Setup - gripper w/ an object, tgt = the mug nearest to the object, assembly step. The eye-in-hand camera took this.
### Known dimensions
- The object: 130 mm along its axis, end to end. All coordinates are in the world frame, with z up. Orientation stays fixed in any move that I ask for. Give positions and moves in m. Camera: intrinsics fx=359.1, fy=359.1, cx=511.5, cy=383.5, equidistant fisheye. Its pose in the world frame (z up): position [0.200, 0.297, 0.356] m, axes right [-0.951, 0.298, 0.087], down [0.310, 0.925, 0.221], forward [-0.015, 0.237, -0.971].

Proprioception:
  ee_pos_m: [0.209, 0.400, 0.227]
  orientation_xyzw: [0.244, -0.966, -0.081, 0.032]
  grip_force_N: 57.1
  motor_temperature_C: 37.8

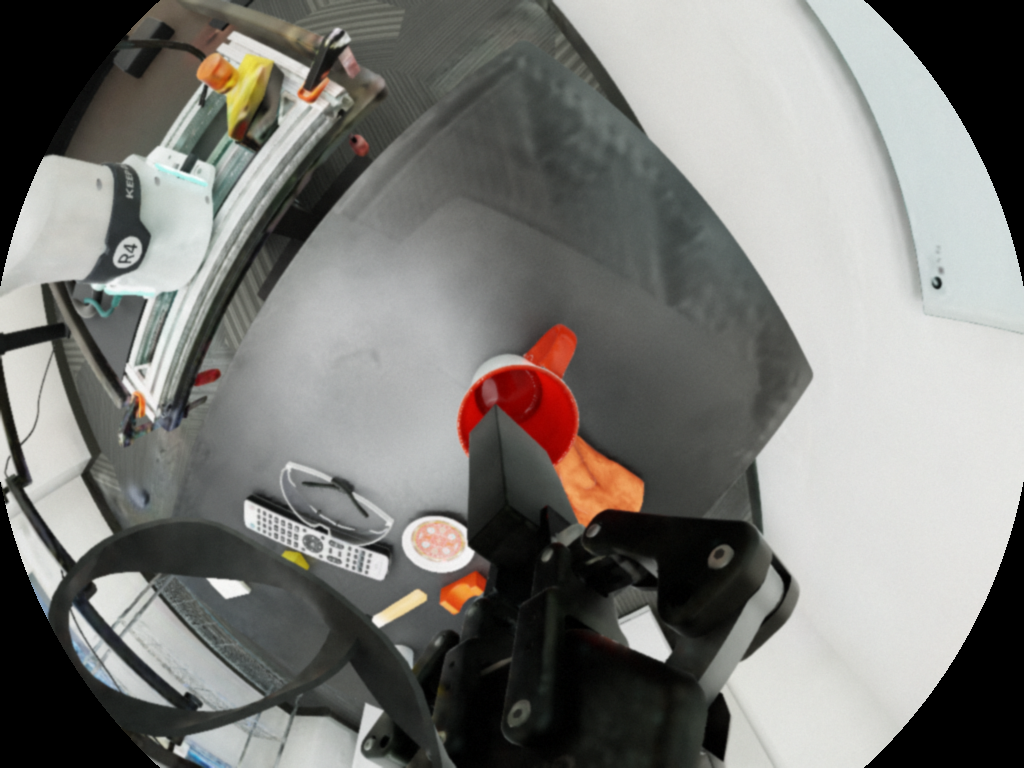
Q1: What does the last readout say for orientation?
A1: [0.244, -0.966, -0.081, 0.032]
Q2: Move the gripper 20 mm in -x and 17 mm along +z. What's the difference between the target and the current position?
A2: [-0.020, 0.000, 0.017]
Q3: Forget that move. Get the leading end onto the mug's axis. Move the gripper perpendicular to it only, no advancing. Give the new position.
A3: [0.198, 0.392, 0.227]
